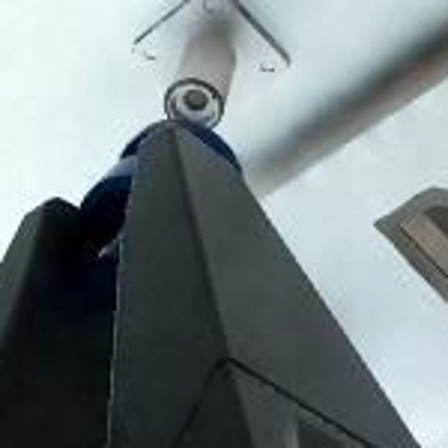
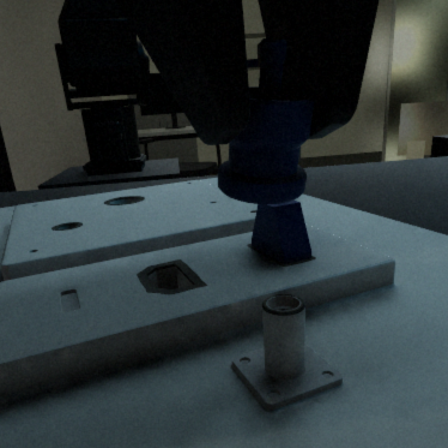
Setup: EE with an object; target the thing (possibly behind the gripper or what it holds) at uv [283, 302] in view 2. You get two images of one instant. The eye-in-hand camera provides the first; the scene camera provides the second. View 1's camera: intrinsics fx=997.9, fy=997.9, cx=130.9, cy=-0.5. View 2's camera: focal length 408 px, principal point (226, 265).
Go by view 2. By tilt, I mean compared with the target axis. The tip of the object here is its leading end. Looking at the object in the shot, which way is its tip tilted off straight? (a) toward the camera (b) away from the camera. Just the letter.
b
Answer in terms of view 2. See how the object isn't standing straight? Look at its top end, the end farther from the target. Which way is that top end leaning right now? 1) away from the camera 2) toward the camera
2
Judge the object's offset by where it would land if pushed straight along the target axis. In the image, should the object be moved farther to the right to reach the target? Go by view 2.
Yes
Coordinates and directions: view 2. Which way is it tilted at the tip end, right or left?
left
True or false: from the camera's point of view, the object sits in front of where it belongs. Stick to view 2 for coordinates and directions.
True
